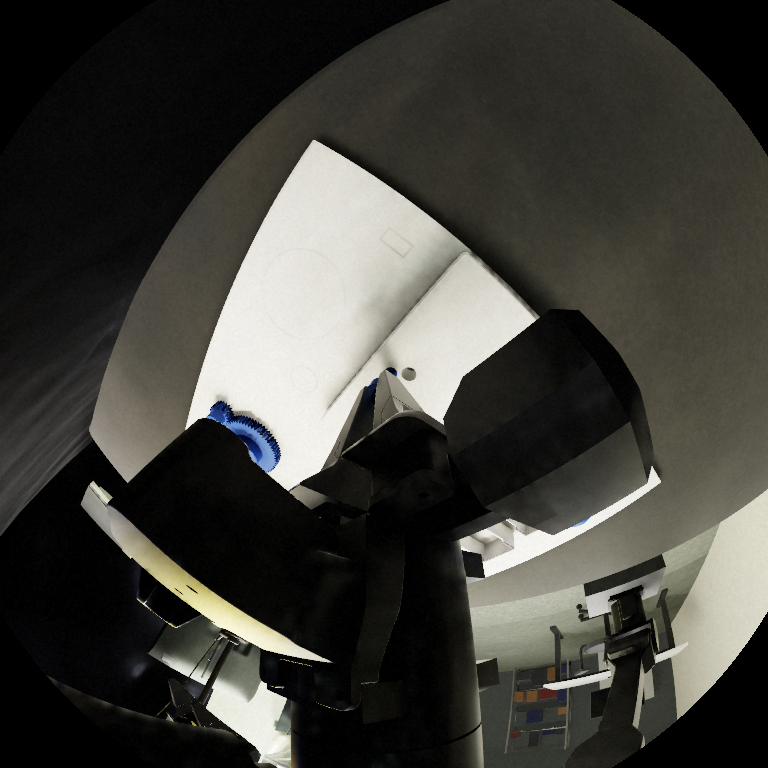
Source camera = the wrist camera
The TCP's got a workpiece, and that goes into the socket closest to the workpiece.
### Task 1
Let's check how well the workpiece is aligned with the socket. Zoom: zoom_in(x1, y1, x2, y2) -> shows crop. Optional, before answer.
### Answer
zoom_in(340, 330, 440, 430)
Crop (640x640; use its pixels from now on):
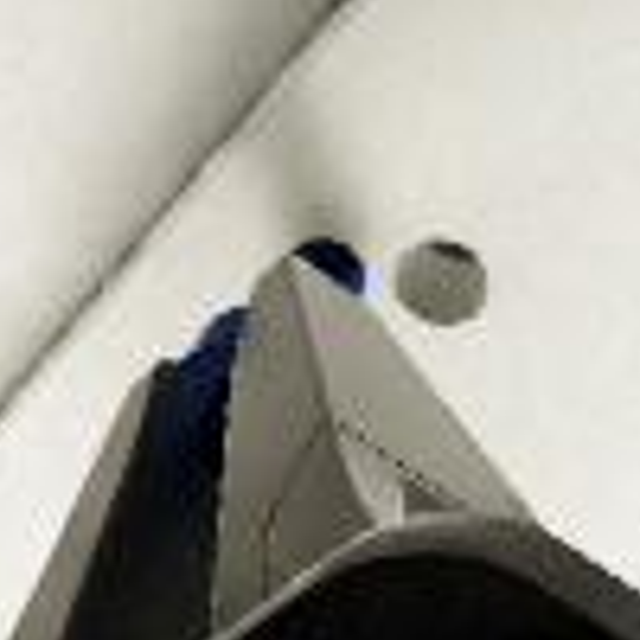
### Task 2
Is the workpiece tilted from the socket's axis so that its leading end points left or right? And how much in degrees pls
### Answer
Unclear from this view: somewhere between 15.0° left and 21.0° right. A closer look or another angle would help.
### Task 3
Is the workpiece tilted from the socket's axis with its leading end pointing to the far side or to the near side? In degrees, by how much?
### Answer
Can't tell exactly from this view: somewhere between 21.0° to the near side and 16.0° to the far side. I'd look again from closer, or from another side.
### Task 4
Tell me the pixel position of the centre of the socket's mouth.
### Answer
(440, 283)
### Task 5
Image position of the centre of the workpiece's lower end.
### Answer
(326, 276)
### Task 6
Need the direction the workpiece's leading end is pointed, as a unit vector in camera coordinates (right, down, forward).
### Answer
[0.27, -0.42, 0.87]
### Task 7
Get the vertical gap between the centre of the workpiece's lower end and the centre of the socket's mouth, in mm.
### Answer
2.0
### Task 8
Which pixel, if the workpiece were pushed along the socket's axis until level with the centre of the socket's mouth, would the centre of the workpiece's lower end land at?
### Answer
(330, 266)
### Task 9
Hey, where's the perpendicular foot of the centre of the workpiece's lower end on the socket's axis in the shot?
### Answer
(437, 292)
